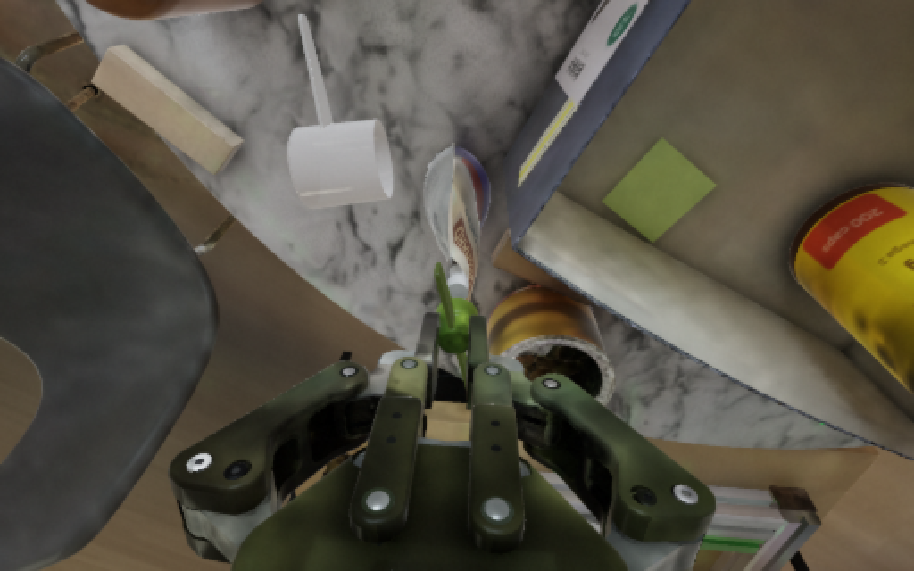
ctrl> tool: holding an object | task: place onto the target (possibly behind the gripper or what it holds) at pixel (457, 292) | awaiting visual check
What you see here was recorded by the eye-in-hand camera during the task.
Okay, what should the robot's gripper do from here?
Shift the object 4.5 mm nearer to the camera. Then push it straight on.
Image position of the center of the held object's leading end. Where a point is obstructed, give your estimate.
(457, 311)
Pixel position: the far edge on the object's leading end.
(456, 326)
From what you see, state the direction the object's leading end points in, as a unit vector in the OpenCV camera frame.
[0.04, -0.58, 0.82]
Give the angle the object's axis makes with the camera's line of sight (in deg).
38.4°
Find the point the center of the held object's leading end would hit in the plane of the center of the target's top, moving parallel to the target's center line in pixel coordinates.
(457, 301)
